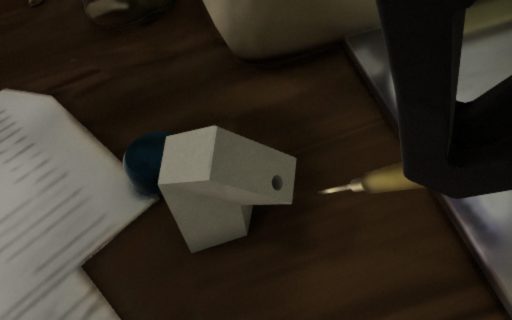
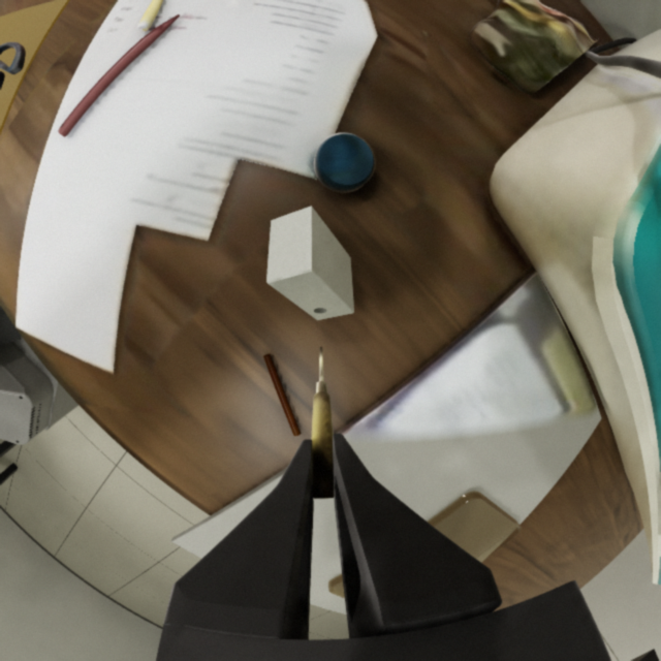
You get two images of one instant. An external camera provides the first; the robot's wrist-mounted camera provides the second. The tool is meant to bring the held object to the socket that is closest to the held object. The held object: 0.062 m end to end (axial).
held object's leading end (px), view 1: (317, 193)
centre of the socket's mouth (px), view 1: (277, 182)
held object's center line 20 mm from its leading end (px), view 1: (363, 184)
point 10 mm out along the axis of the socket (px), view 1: (299, 181)
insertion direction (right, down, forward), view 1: [-0.70, 0.09, 0.71]
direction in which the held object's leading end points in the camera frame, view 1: [-0.57, 0.20, 0.79]
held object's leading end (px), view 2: (321, 346)
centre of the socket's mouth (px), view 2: (320, 310)
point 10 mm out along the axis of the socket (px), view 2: (320, 333)
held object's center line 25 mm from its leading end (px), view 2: (322, 403)
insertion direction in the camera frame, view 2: [-0.03, -0.94, 0.34]
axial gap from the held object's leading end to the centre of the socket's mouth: 13.2 mm
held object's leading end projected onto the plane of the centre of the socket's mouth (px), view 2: (320, 317)
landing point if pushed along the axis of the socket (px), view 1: (287, 194)
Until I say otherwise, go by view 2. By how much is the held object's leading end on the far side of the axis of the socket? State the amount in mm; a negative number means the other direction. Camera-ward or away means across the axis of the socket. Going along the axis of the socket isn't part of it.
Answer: 6.9
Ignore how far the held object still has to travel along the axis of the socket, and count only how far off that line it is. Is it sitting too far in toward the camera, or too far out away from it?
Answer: Too far out away from it
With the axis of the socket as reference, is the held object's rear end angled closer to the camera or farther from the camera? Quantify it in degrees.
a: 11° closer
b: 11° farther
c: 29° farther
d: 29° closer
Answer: a
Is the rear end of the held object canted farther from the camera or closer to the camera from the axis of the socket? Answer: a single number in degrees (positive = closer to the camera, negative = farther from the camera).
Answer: 11
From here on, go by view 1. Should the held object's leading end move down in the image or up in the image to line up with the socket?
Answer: up
